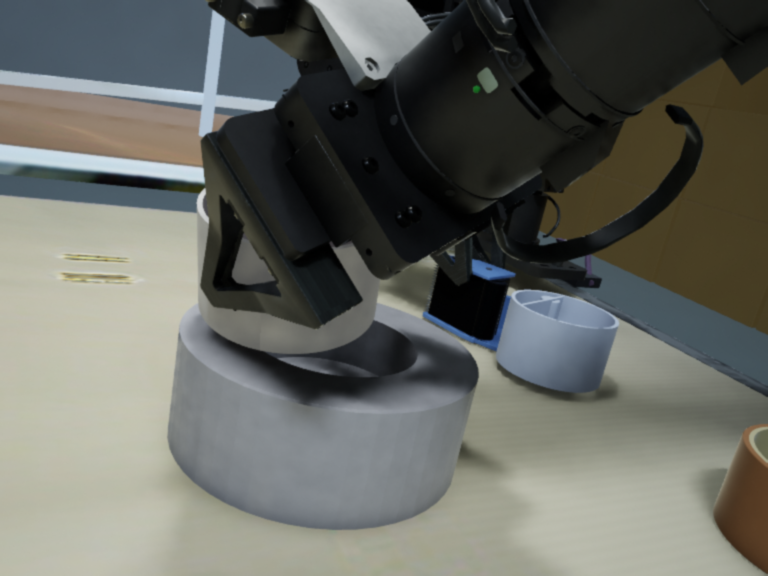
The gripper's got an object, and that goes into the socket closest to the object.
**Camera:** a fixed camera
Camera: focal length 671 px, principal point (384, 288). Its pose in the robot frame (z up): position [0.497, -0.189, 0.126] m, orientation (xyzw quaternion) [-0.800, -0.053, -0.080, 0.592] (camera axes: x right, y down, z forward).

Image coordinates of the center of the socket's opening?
(333, 338)
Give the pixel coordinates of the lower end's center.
(288, 301)
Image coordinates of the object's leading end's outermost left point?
(200, 291)
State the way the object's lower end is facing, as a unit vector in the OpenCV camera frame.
[-0.13, 0.85, 0.51]
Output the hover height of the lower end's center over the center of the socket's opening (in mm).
15.1
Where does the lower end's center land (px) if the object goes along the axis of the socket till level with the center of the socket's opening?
(283, 331)
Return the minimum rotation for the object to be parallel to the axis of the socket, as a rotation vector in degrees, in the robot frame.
[-14, 3, 0]
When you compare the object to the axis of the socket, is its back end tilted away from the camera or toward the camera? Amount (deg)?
14 degrees toward
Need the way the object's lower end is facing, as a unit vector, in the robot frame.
[0.06, 0.24, -0.97]
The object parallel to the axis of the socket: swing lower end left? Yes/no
yes
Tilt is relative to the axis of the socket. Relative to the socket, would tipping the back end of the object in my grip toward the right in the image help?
Yes
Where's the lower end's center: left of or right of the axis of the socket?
left
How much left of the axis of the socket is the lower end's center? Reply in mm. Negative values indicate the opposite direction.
23.4
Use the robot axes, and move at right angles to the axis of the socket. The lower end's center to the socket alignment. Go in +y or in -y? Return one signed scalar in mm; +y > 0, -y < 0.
2.2
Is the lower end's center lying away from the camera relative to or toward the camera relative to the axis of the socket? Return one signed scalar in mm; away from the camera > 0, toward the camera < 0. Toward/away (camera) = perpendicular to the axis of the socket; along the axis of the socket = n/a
-1.4
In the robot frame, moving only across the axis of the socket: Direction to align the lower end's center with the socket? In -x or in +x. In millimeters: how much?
23.3 mm +x
